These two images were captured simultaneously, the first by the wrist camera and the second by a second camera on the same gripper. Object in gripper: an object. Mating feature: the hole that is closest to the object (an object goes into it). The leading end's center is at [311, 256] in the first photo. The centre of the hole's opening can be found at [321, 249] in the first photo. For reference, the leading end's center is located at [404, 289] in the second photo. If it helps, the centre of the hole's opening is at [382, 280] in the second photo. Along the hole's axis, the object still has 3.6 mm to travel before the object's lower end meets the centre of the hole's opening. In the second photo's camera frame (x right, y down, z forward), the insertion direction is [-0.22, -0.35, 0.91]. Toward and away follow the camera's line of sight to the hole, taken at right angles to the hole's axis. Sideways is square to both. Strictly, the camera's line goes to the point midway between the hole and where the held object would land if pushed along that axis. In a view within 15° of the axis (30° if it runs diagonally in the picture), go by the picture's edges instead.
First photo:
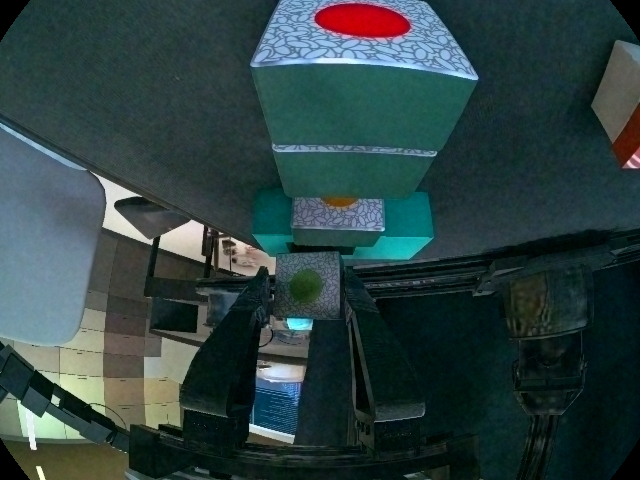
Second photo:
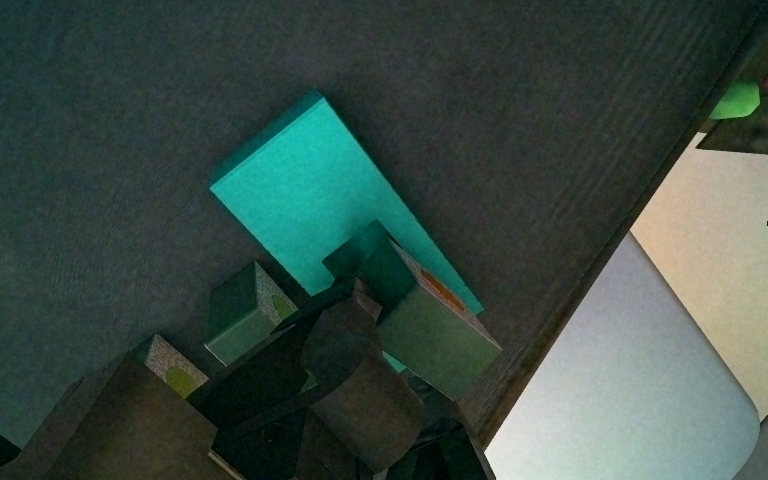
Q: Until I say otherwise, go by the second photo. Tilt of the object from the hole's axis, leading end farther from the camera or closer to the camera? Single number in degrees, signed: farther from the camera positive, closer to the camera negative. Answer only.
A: +0.6

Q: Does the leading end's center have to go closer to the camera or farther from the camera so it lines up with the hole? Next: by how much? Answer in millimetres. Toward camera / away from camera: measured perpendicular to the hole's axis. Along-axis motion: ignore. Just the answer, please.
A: closer, 5.3 mm

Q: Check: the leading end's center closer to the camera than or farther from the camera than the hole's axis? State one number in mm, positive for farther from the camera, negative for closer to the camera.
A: +5.3

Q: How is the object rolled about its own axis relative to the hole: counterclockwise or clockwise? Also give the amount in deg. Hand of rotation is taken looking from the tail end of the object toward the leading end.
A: counterclockwise, 10.6°

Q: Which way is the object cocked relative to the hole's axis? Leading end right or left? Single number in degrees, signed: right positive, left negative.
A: -0.5

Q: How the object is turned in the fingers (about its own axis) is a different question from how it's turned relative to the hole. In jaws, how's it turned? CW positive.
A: -13.1°

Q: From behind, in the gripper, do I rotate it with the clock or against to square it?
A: with
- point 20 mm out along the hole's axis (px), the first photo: [320, 283]
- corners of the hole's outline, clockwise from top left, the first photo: [285, 241], [357, 243], [352, 255], [290, 253]
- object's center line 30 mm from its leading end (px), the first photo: [309, 307]
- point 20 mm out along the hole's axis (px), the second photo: [397, 307]
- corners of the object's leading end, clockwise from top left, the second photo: [386, 235], [459, 296], [419, 339], [344, 282]
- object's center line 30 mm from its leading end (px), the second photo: [430, 333]
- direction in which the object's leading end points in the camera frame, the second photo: [-0.23, -0.34, 0.91]
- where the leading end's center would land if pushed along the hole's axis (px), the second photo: [401, 285]
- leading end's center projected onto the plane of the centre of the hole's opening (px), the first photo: [311, 250]
